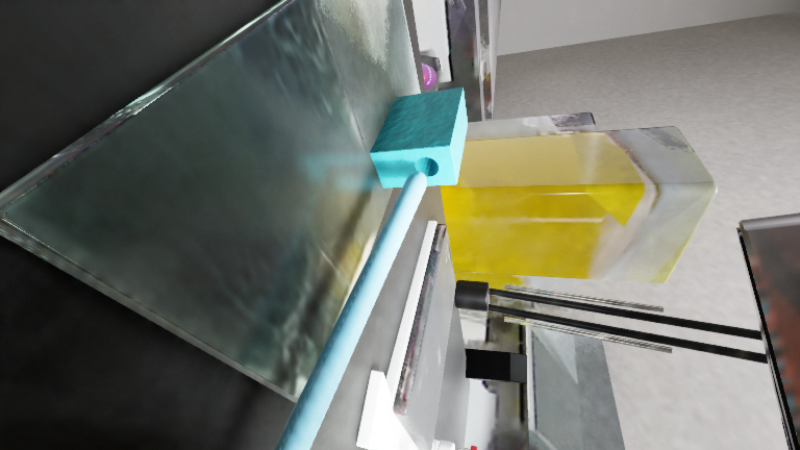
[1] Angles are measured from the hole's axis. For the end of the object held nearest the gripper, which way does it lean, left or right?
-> left

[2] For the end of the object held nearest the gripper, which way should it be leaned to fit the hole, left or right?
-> right

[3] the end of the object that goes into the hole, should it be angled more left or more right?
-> left

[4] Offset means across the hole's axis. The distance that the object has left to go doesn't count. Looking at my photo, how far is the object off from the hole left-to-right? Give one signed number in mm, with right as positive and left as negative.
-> -2.0 mm

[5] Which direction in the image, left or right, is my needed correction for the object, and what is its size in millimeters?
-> Right, 2.0 mm

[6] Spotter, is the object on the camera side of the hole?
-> No

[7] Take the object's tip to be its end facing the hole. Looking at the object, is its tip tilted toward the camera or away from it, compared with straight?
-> toward

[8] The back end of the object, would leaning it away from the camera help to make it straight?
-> No

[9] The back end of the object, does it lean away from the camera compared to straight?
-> Yes
